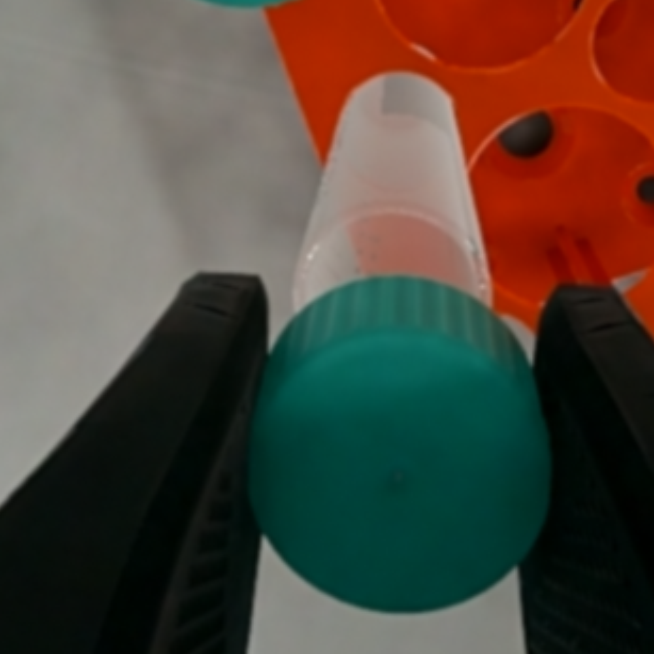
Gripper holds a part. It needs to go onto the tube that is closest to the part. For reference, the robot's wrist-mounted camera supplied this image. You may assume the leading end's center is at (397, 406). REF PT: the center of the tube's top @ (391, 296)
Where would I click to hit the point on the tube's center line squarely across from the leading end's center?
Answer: (390, 336)

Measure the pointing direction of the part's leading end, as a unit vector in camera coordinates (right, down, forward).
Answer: [0.08, -0.16, 0.98]

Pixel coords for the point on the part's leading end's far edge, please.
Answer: (396, 535)

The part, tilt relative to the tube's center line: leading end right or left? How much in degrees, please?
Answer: 0 degrees

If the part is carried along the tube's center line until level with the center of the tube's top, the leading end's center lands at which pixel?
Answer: (397, 360)

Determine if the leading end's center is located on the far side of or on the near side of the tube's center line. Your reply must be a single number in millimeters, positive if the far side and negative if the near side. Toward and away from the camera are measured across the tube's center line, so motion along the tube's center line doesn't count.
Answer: 5.7

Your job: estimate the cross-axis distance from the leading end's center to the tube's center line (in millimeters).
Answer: 5.7
